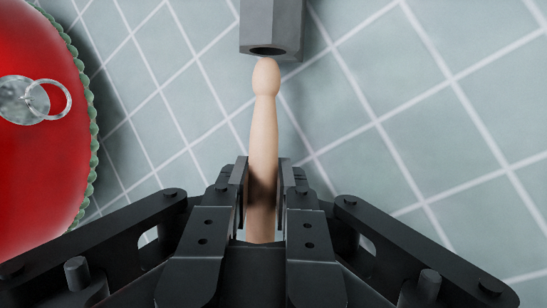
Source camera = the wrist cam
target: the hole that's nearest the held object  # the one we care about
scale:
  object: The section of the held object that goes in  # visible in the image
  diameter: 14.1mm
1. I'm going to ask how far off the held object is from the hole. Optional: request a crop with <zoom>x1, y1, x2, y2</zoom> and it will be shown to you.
<zoom>190, 10, 330, 150</zoom>
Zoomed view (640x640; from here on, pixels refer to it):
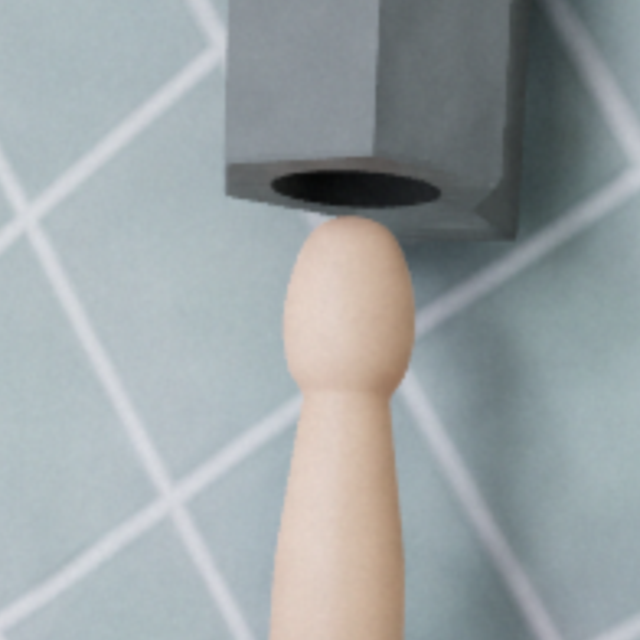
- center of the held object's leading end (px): (353, 218)
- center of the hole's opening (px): (356, 190)
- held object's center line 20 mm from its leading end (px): (346, 413)
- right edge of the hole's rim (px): (441, 194)
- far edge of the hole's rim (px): (355, 207)
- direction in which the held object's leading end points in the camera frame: [0.04, -0.99, -0.14]
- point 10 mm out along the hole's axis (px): (352, 287)
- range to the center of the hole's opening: 15.1 cm
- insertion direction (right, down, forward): [0.04, -0.99, -0.13]
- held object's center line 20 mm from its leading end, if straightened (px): (346, 413)
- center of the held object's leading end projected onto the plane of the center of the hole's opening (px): (355, 184)

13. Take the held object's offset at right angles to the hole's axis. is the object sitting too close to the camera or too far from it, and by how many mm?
too close to the camera, 3 mm

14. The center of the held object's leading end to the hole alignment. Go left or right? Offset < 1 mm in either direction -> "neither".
neither
